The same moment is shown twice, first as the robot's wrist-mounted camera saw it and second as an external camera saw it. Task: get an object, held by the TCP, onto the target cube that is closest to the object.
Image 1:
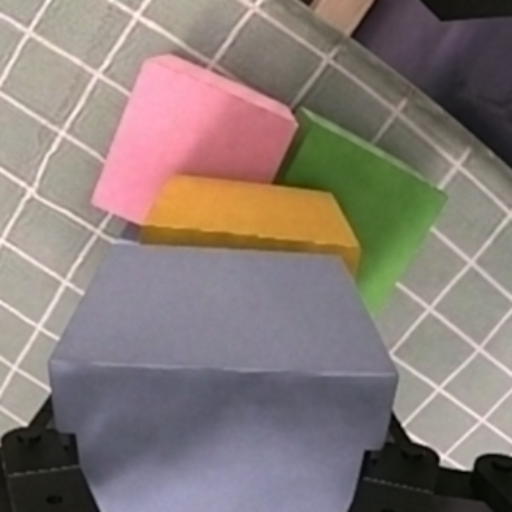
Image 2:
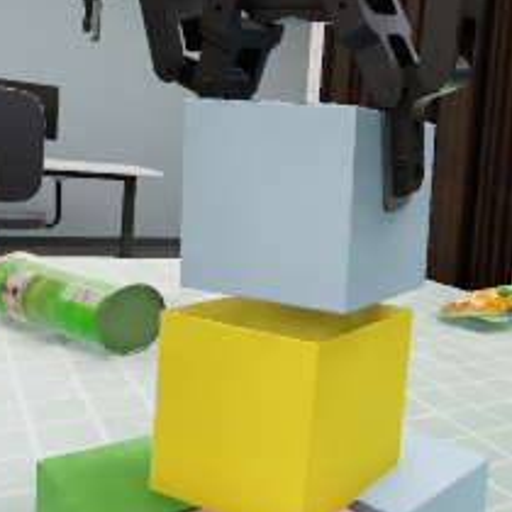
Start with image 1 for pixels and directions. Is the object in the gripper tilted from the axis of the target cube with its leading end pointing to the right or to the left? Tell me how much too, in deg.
1 deg left
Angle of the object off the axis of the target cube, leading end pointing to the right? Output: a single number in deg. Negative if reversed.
-1
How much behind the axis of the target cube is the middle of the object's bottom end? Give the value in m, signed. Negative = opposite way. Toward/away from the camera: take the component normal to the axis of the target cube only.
+0.0008
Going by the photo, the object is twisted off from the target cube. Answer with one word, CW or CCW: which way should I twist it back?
CW
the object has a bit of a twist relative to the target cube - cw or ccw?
ccw
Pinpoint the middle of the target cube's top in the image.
[239, 334]
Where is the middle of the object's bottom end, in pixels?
[222, 349]
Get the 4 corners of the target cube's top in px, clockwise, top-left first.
[139, 223], [362, 247], [323, 427], [133, 408]
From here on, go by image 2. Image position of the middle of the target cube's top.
[297, 308]
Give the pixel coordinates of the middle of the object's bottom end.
[311, 288]
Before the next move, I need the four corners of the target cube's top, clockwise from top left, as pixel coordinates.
[159, 307], [281, 284], [415, 308], [320, 342]
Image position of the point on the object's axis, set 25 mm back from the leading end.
[315, 225]
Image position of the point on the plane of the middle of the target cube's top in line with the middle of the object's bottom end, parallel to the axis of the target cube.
[310, 310]
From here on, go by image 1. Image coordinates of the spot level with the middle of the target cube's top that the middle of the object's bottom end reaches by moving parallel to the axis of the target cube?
[223, 336]
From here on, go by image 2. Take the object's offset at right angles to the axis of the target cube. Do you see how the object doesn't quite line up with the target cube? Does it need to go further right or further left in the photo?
It needs to go further left.
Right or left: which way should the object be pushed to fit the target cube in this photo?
It should be pushed to the left.
